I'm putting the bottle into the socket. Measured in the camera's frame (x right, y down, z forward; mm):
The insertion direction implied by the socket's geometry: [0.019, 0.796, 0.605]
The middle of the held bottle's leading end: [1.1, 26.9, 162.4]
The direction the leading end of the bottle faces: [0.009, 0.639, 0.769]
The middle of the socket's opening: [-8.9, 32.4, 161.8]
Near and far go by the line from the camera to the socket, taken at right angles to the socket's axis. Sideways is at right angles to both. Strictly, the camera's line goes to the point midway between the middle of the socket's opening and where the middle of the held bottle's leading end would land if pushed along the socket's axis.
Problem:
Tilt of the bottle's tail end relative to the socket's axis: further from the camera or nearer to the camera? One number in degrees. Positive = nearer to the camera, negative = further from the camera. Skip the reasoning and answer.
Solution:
13

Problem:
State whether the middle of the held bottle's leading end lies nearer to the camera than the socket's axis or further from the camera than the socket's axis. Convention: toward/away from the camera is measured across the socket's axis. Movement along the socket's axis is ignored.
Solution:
Further

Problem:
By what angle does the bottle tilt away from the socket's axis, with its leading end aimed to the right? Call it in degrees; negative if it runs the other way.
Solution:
0

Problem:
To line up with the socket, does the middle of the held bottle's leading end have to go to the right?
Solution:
No
